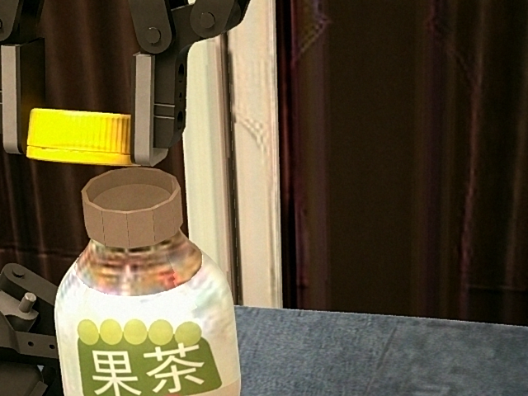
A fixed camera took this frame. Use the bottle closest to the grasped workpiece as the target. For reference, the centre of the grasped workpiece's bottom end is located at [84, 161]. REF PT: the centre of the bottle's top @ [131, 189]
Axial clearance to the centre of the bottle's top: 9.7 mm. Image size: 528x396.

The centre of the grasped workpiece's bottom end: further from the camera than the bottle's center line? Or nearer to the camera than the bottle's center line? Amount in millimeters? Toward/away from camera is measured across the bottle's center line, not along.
further, 4.9 mm
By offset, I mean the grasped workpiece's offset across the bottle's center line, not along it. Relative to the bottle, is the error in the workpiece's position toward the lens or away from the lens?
Away from the lens
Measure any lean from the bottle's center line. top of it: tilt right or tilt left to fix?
left
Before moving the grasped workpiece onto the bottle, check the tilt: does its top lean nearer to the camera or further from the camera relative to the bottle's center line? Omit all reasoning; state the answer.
further
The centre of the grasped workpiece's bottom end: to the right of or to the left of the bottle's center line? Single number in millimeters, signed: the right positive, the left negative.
-14.7
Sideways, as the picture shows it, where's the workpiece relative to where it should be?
Too far left
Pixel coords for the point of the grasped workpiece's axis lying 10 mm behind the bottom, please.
[86, 132]
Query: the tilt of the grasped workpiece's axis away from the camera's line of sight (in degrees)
88°
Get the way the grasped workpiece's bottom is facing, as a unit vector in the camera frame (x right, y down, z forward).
[-0.07, 1.00, 0.06]
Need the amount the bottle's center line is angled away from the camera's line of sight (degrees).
62°
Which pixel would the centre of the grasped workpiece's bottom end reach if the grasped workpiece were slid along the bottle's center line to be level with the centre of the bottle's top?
[87, 186]
